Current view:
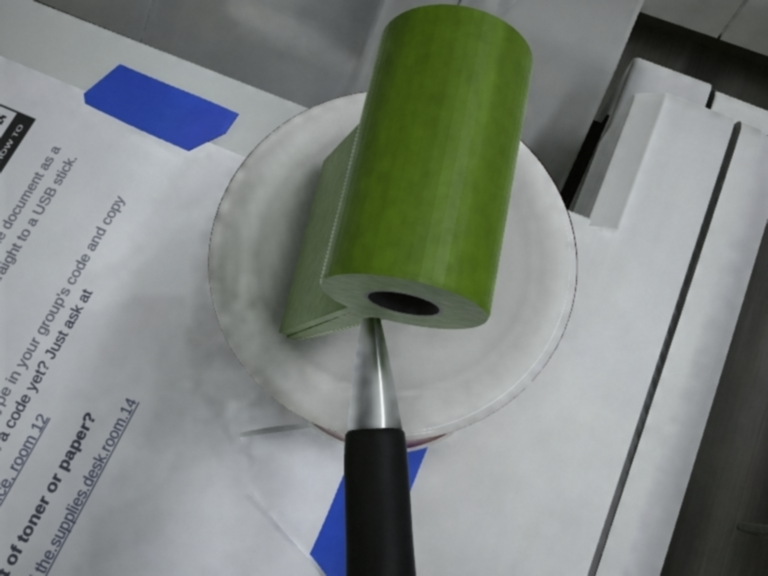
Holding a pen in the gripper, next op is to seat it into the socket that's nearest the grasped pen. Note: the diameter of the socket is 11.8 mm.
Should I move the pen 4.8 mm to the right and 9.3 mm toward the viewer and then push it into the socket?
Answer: Not yet. Tilt the pen's rear end 14 degrees to the left, pivoting on its leading end. Then make that move, and slide it straight in.
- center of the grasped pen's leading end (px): [370, 319]
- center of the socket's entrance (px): [403, 303]
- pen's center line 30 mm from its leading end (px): [377, 499]
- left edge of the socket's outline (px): [367, 296]
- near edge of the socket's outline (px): [406, 294]
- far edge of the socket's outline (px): [400, 312]
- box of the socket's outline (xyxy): [368, 291, 439, 315]
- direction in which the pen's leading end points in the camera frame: [-0.04, -0.96, 0.27]
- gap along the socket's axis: 1.5 mm
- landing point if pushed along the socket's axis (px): [372, 311]
